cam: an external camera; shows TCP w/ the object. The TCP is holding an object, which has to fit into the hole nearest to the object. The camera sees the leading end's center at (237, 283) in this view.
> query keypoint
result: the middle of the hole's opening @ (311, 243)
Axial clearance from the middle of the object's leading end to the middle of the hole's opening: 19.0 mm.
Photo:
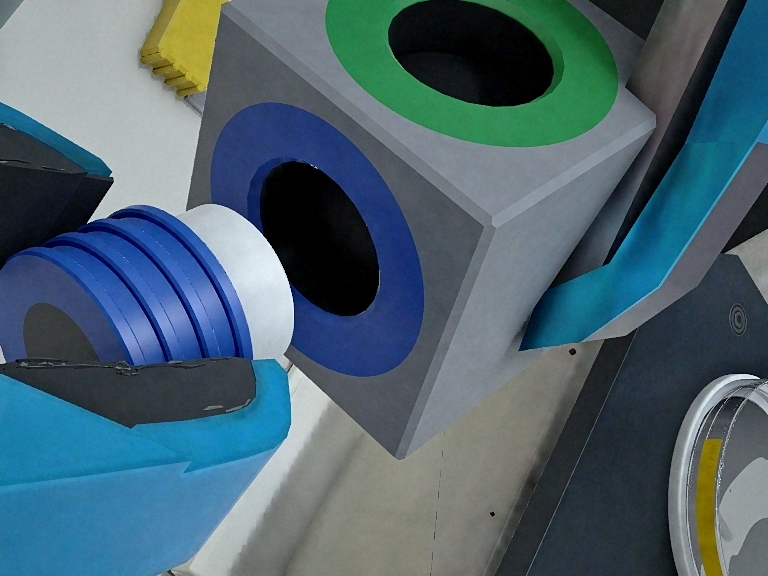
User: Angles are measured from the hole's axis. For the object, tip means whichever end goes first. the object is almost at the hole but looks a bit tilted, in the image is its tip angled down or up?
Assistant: its tip is angled down.

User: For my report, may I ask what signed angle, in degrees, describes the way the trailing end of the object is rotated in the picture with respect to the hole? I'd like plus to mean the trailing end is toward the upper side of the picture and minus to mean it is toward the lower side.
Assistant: +3.0°
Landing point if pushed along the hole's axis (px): (309, 241)
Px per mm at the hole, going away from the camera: 3.0

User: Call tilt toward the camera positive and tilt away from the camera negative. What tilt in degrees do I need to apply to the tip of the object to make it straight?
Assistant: +1.9°

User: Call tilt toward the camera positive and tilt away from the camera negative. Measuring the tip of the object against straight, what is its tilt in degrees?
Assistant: -1.9°
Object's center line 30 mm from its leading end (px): (108, 347)
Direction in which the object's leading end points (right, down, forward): [0.68, -0.37, 0.63]
